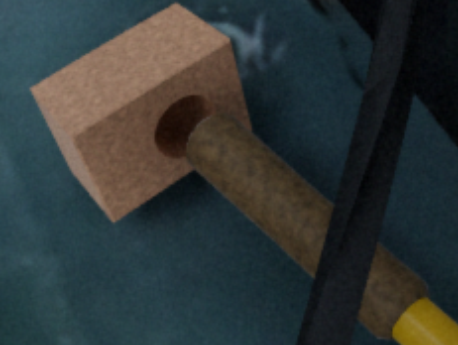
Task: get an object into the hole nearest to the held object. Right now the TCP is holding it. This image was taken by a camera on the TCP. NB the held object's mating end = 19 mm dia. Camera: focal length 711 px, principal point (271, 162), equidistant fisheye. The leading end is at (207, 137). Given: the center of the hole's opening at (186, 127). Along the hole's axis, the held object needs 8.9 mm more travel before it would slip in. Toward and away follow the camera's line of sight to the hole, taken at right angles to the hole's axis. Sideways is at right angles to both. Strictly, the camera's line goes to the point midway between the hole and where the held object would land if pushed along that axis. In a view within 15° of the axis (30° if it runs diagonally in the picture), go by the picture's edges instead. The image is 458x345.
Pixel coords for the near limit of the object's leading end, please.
(193, 124)
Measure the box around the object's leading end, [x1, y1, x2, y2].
[184, 112, 230, 160]
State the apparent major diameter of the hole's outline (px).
72
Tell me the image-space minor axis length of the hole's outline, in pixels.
50
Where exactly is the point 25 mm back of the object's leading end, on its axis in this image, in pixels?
(259, 182)
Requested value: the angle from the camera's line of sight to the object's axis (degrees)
48
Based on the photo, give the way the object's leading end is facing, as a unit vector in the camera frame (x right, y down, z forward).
[-0.62, -0.52, 0.59]
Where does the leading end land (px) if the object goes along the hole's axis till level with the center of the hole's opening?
(191, 122)
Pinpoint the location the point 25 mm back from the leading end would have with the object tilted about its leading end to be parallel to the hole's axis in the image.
(258, 181)
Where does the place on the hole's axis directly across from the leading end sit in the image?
(202, 141)
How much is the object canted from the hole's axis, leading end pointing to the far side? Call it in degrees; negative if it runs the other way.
-1
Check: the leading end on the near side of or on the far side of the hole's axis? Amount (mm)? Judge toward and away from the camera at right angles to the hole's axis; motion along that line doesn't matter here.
0.5 mm to the far side
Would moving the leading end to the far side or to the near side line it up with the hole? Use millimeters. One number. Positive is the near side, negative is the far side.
0.5
